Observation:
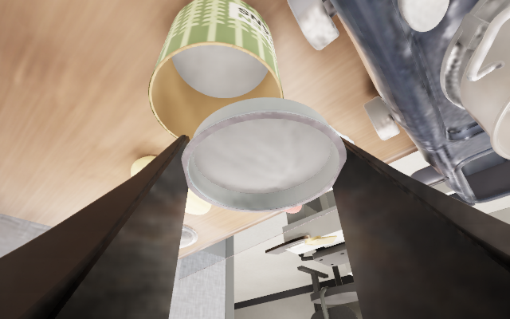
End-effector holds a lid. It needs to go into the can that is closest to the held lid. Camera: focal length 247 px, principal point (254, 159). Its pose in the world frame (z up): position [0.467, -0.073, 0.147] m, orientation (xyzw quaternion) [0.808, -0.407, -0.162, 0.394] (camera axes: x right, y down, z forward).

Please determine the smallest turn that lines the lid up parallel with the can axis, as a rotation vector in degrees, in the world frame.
[0, 1, 0]

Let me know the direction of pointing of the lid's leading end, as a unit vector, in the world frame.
[0.01, 0.00, -1.00]

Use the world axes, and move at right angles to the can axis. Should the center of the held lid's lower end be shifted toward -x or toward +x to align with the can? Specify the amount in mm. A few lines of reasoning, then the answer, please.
Move to the right ≈ -19.2 mm, along [0.59, -0.81, 0.00]
Move further from the camera ≈ -2.7 mm, along [-0.81, -0.59, 0.00]
x: -19.2 × 0.59 + -2.7 × -0.81 = -9.1 mm
Final answer: -x, 9.1 mm

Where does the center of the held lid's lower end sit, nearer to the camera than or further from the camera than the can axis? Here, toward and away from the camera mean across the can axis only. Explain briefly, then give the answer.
Leading end at (262, 154), can at (218, 107)
Gap along the axis ≈ 27.9 mm
Pushed straight in, it lands at (257, 111)
Its miss has a component of 4.4 px further from the camera
Scale that way ≈ 1.63 px/mm
Offset = 4.4 / 1.63 = 2.7 mm
Final answer: Further

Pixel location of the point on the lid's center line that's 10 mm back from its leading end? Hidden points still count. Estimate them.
(263, 173)

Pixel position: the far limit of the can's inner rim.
(222, 149)

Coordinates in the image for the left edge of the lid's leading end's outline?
(191, 155)

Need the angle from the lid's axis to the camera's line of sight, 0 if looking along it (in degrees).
50°

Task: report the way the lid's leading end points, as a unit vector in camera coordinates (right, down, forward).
[-0.05, -0.78, 0.63]

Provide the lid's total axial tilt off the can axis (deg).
1°
